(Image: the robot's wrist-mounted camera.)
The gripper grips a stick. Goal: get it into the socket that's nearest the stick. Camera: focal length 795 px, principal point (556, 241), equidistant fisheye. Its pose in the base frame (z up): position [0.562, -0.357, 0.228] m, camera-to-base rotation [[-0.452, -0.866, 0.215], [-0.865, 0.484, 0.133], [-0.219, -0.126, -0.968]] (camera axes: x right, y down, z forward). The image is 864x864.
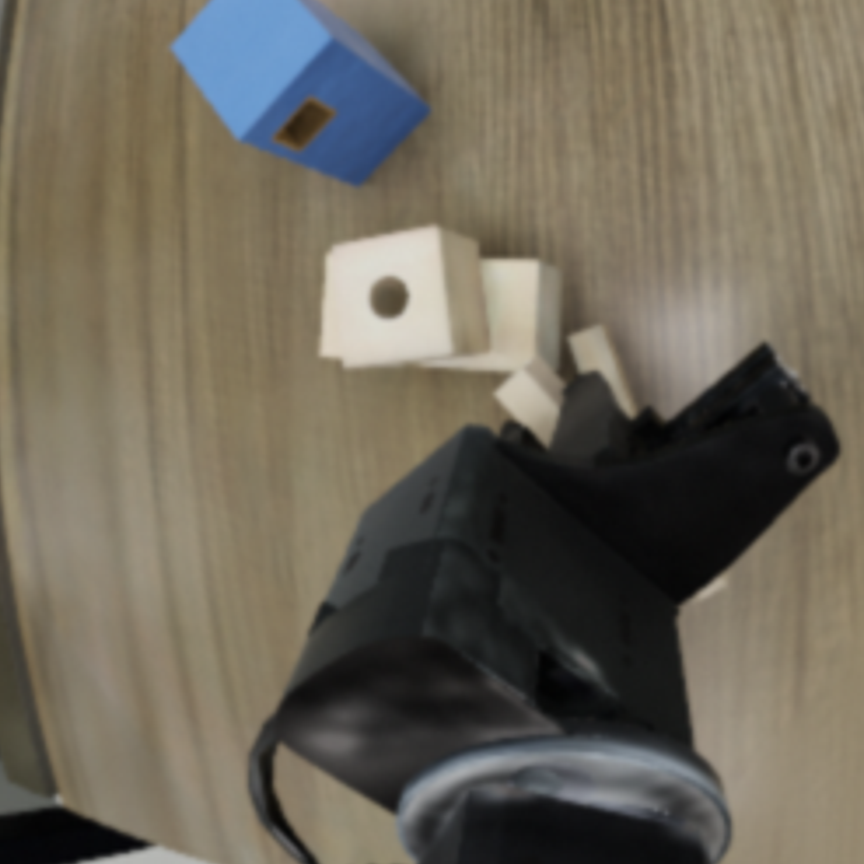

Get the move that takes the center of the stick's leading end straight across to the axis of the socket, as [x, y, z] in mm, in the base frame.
[-0.3, 1.3, -7.0]
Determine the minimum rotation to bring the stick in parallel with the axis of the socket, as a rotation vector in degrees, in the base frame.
[-3, 11, 2]
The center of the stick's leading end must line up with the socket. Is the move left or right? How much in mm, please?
Right, 0.3 mm
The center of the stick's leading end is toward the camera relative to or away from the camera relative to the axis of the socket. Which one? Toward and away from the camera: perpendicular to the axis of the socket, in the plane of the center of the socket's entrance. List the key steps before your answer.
Leading end at (515, 373), socket at (304, 125)
Gap along the axis ≈ 88.6 mm
Pushed straight in, it lands at (294, 114)
Its miss has a component of 14.4 px toward the camera
Scale that way ≈ 2.02 px/mm
Offset = 14.4 / 2.02 = 7.1 mm
Final answer: Toward
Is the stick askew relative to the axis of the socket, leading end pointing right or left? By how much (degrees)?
Left, 1 degree
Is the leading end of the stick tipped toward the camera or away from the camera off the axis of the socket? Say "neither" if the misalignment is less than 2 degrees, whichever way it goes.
Toward
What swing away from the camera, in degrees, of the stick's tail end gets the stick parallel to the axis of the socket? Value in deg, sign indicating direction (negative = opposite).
-12
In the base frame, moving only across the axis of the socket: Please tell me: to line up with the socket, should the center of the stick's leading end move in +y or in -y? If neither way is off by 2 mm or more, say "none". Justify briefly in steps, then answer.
Move right ≈ 0.3 mm, along [0.26, -0.94, -0.22]
Move away from the camera ≈ 7.1 mm, along [-0.06, 0.22, -0.97]
y: 0.3 × -0.94 + 7.1 × 0.22 = 1.3 mm
Final answer: none
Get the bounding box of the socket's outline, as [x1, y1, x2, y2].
[275, 100, 333, 148]
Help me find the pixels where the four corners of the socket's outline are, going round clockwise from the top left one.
(308, 100), (333, 113), (301, 148), (275, 137)
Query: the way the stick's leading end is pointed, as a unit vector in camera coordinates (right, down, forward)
[-0.67, -0.74, 0.04]
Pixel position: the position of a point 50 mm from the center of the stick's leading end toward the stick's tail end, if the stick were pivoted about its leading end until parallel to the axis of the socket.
(666, 538)
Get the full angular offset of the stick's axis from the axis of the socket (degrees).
12 degrees
